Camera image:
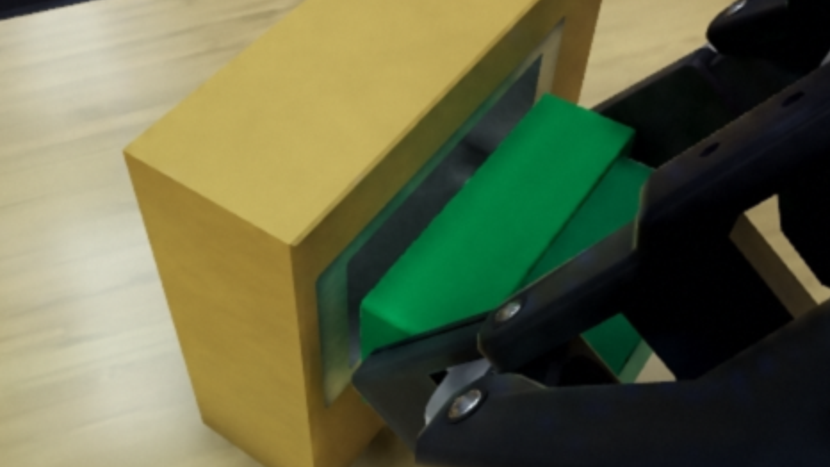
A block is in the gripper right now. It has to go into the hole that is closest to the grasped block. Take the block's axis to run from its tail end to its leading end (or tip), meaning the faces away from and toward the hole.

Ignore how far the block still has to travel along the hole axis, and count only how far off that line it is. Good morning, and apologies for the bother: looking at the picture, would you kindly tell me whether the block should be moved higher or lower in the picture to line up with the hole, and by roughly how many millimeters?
Higher, by 5.3 mm

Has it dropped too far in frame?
Yes

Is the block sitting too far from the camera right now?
Yes
